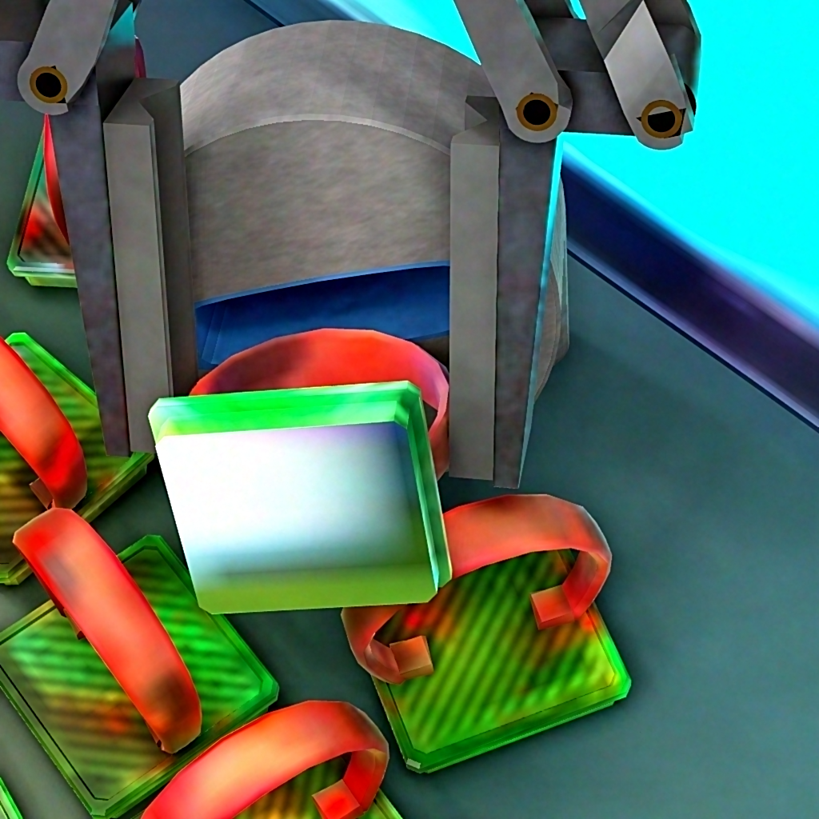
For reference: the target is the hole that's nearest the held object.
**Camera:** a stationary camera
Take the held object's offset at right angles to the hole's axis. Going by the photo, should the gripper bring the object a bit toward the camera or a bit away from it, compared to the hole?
A bit toward the camera, 6 mm.

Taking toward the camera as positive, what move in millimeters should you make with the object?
6 mm

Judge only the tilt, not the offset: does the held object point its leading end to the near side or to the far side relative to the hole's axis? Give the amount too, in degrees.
1° to the far side
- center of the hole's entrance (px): (331,316)
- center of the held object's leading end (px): (331,352)
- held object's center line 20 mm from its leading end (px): (318,418)
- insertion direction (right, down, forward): [0.08, -0.61, 0.79]
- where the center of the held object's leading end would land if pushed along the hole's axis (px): (332,344)
